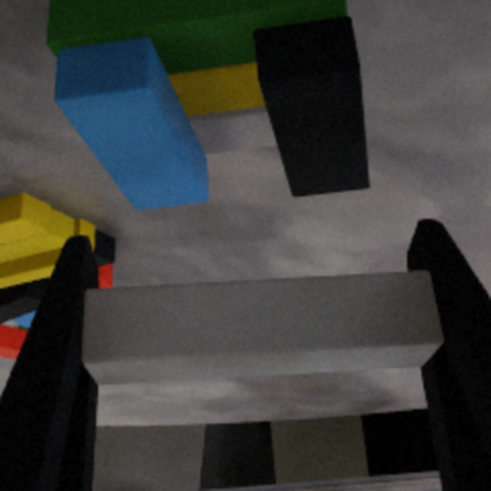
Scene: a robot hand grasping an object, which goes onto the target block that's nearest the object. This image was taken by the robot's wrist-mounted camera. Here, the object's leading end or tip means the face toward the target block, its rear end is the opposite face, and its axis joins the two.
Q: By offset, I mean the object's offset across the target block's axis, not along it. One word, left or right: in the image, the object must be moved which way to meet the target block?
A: left

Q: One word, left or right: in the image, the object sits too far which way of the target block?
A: right

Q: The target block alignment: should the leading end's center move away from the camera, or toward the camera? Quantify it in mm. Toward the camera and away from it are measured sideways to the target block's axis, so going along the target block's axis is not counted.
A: 4 mm away

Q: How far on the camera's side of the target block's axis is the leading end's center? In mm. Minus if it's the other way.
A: 4

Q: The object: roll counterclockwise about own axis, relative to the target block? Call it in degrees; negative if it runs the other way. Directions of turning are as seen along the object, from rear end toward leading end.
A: -9
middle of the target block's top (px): (223, 91)
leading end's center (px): (256, 294)
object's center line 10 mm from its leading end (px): (261, 364)
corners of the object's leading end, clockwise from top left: (83, 288), (430, 268), (410, 299), (98, 316)
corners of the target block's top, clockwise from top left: (167, 76), (264, 63), (275, 106), (186, 117)
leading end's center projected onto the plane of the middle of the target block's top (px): (239, 79)
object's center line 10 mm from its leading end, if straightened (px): (261, 364)
